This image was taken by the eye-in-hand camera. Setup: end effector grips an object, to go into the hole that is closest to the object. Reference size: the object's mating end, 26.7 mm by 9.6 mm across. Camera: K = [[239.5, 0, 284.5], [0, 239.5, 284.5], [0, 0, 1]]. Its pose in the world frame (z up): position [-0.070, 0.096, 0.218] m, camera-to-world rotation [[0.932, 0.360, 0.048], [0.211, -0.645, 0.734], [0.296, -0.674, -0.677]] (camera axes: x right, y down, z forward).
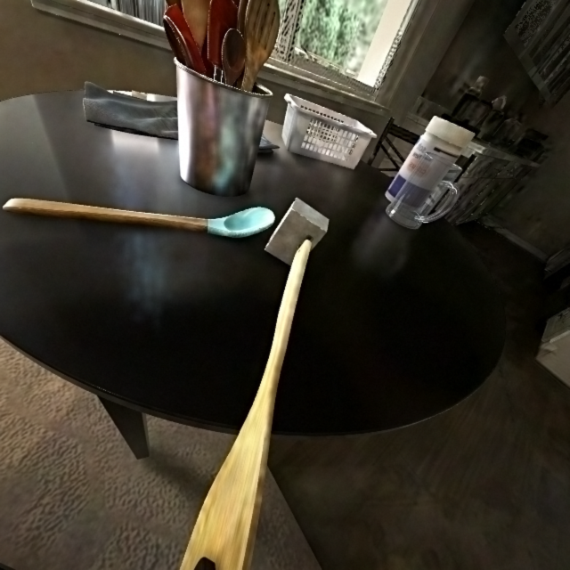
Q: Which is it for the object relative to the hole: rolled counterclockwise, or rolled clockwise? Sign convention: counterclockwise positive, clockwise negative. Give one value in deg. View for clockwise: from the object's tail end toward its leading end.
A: +1
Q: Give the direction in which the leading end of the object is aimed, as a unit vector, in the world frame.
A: [-0.02, 1.00, 0.01]
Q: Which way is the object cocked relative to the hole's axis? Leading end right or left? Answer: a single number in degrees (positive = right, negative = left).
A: -1
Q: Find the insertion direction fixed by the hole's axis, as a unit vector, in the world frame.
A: [0.00, 1.00, 0.00]
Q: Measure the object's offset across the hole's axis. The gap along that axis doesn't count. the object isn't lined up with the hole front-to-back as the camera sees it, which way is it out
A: forward, toward the camera
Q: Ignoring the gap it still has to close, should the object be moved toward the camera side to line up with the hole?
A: No
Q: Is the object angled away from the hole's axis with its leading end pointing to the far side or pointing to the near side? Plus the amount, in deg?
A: 0 degrees
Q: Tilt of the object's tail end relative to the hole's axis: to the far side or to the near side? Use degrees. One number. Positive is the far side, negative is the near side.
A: 0
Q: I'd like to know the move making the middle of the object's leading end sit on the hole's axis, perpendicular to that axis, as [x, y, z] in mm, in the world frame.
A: [0.9, 0.0, -5.2]
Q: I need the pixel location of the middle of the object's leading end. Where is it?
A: (303, 247)
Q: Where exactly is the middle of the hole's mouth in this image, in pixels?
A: (305, 243)
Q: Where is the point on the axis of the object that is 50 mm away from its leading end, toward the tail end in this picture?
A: (297, 271)
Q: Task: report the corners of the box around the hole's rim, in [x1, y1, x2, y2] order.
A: [296, 233, 314, 252]
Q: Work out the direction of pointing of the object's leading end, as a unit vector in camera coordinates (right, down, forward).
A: [0.20, -0.65, 0.73]
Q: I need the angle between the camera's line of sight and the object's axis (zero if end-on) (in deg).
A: 33 degrees
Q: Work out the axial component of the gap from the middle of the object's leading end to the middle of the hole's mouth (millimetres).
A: 18.5 mm
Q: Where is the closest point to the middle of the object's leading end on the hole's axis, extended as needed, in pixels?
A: (303, 250)
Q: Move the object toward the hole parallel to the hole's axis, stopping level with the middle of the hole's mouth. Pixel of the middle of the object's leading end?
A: (306, 240)
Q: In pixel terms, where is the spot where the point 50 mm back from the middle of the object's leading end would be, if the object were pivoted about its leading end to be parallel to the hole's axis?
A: (297, 271)
